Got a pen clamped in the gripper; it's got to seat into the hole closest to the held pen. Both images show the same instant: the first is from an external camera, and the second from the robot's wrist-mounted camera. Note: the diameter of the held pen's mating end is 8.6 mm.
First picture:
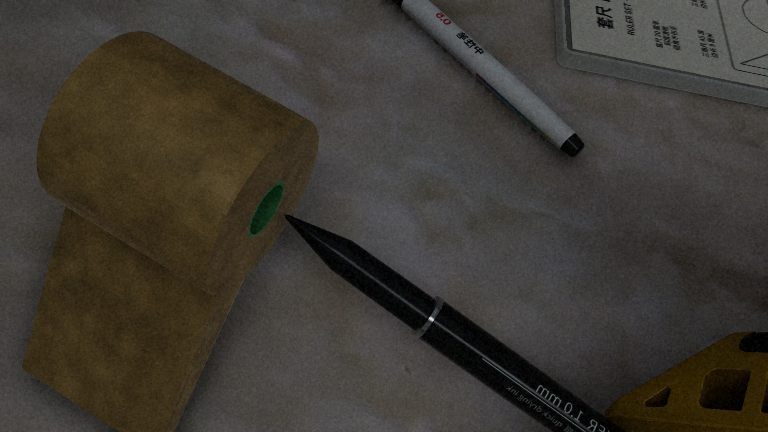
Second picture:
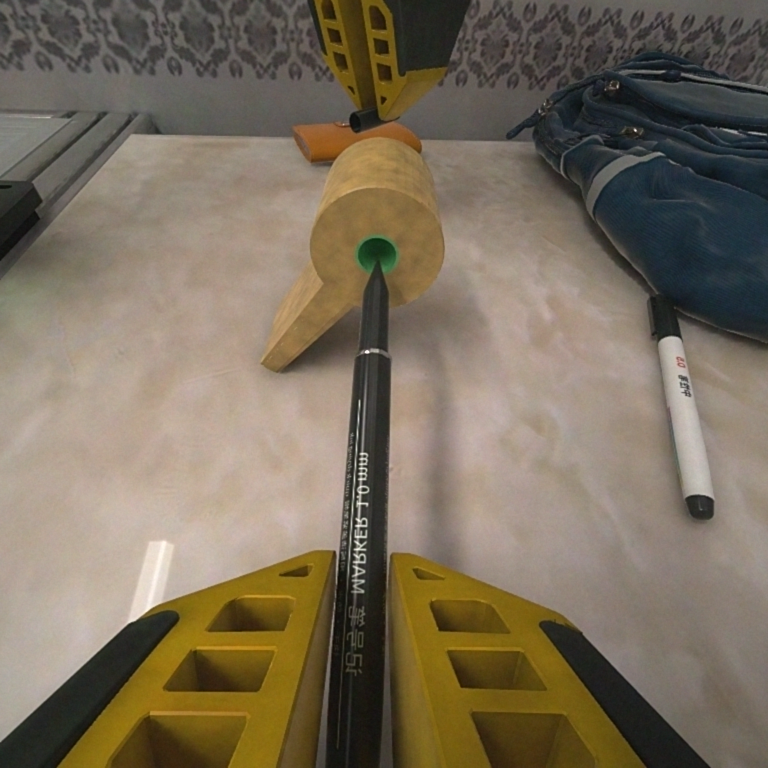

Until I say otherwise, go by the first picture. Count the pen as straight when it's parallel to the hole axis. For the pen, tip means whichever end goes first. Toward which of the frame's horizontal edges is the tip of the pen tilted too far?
Toward the top edge
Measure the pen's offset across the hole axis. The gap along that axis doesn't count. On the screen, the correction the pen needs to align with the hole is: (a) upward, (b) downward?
(b) downward
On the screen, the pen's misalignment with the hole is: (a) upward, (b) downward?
(a) upward
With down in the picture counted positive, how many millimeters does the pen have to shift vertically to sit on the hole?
1 mm
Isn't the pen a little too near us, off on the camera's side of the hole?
Yes
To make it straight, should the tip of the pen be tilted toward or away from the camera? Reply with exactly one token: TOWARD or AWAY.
AWAY
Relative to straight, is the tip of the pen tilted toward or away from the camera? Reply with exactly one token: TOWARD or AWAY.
TOWARD
